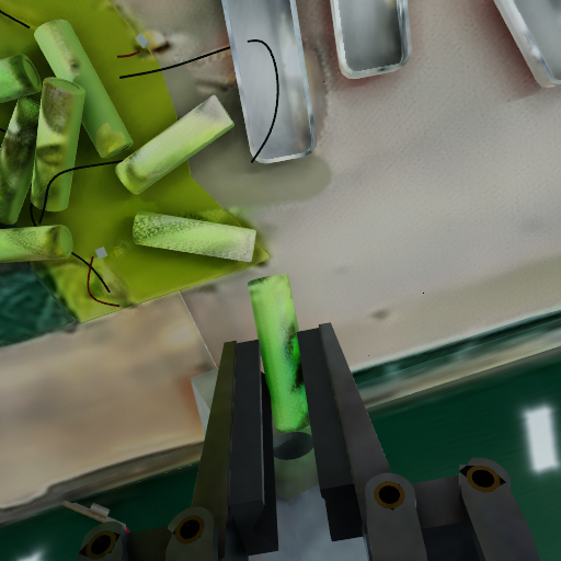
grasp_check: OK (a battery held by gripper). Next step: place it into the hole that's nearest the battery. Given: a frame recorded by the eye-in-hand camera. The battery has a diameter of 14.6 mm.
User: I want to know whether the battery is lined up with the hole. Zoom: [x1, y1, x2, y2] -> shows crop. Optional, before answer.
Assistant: [120, 270, 400, 550]
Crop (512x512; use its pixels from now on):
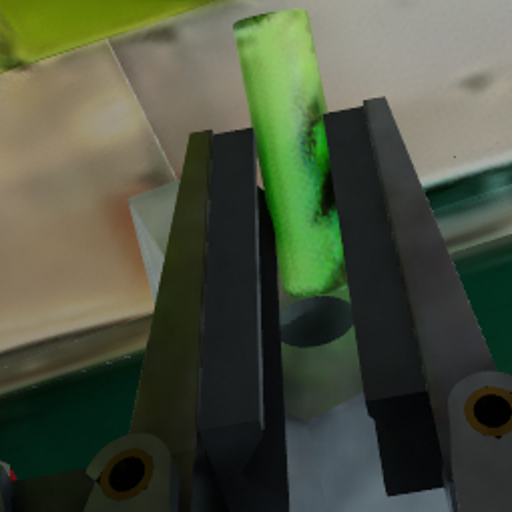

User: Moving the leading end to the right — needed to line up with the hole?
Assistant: No

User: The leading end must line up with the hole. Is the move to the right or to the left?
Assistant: Left

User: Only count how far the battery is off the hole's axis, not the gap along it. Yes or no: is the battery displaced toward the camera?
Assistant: No

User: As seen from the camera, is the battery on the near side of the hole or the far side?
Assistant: far

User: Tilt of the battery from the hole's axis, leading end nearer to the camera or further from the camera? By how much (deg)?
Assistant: Nearer, 18.7°

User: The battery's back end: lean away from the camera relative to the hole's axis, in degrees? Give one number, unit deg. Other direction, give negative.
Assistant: 18.7

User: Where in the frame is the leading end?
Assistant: (322, 286)

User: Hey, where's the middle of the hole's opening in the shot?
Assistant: (314, 320)

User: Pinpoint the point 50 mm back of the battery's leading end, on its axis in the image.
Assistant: (271, 25)

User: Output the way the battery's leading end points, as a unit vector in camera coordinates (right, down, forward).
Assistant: [0.19, 0.98, -0.07]

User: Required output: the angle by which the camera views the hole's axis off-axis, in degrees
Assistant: 56.2°

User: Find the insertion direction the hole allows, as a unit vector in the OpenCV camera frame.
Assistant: [0.19, 0.95, 0.25]

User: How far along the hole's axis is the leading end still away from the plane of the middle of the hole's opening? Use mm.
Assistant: 4.0 mm

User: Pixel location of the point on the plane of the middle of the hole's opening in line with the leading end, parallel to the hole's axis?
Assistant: (326, 304)
